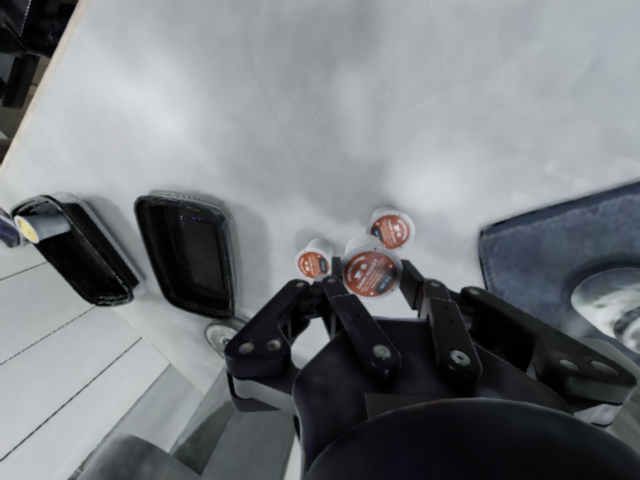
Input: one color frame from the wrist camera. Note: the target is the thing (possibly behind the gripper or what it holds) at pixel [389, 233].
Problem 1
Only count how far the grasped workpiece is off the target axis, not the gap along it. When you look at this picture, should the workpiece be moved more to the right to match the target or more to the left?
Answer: right

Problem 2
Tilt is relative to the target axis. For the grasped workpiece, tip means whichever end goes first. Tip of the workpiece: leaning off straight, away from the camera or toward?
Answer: Away

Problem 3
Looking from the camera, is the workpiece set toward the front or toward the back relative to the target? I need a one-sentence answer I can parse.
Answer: It is set toward the back.

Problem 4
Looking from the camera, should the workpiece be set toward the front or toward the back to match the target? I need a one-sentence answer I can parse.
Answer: It should be set toward the front.

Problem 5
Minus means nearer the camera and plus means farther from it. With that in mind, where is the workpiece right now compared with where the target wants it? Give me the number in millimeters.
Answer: +3.1 mm

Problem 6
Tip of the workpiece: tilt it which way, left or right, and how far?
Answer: 7° to the right
